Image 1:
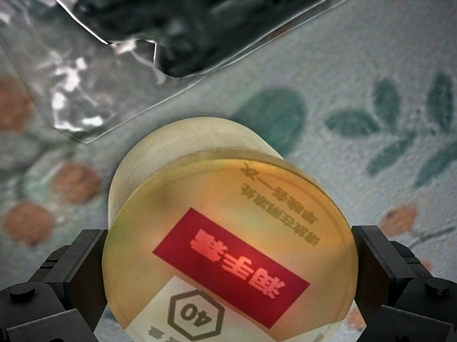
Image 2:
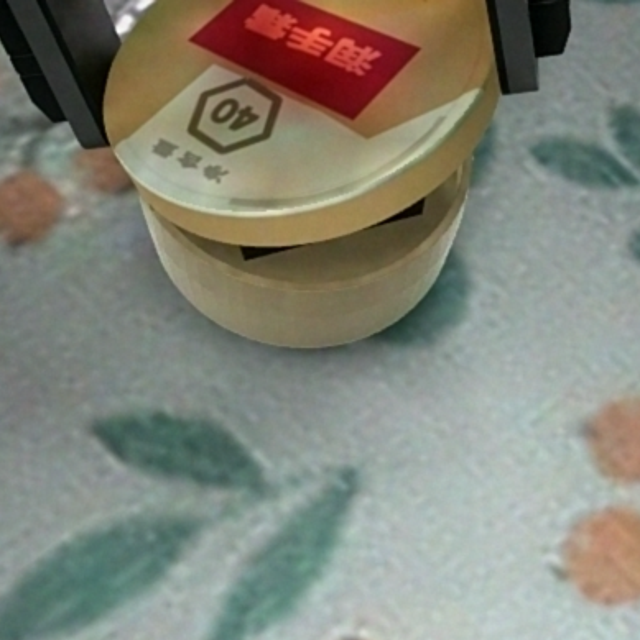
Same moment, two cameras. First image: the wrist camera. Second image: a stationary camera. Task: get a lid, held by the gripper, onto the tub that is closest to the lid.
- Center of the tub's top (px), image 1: [216, 238]
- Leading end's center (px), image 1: [230, 261]
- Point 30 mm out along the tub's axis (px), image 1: [245, 301]
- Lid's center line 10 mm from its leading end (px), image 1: [230, 280]
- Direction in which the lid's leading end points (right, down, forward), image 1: [0.00, -0.36, 0.93]
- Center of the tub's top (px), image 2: [305, 142]
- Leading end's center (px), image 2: [310, 97]
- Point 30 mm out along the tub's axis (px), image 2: [307, 39]
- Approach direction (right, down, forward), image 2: [-0.12, 0.36, 0.93]
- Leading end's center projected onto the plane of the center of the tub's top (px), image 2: [308, 139]
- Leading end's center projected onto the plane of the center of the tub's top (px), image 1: [218, 236]
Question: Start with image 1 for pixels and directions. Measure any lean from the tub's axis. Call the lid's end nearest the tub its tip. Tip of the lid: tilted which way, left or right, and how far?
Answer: 13° to the right
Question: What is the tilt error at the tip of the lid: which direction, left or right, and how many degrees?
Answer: Right, 13°
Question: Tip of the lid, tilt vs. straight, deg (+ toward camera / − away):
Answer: -15°
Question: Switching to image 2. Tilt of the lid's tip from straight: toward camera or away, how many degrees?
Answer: Toward, 10°
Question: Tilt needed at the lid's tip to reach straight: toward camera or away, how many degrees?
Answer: Away, 10°
